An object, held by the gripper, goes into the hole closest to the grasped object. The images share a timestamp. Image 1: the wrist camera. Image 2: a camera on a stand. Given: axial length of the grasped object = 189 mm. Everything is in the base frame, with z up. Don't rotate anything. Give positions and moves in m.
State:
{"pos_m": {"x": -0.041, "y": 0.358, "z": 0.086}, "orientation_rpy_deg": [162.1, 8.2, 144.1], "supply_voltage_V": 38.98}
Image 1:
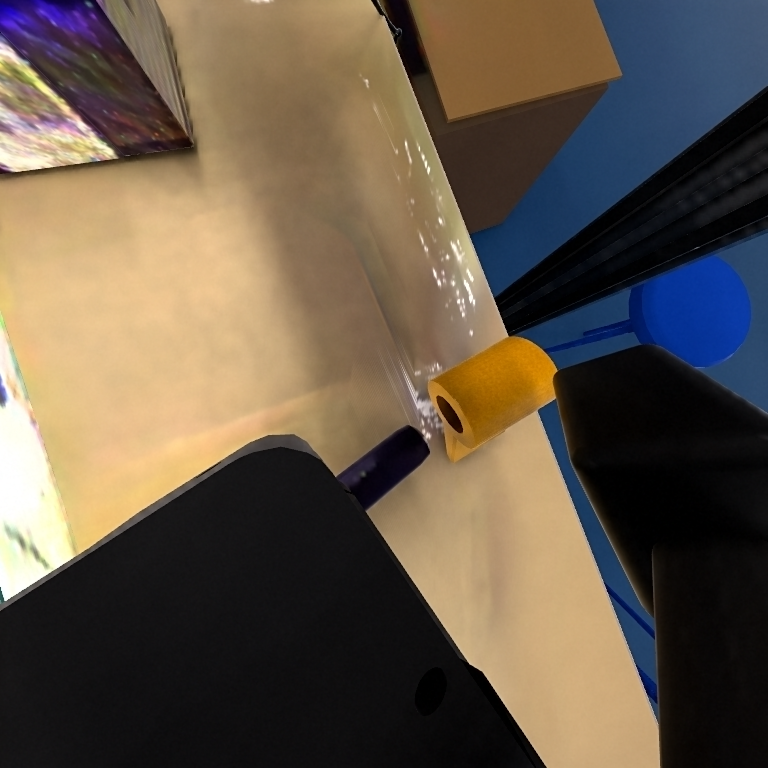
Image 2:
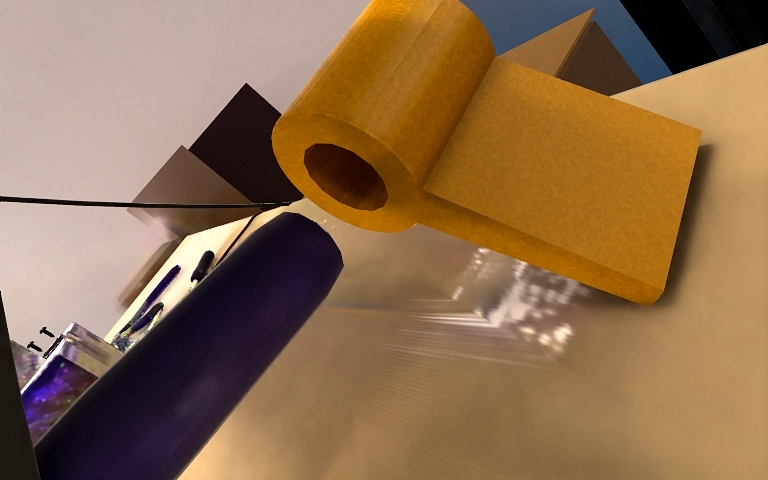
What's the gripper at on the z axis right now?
0.086
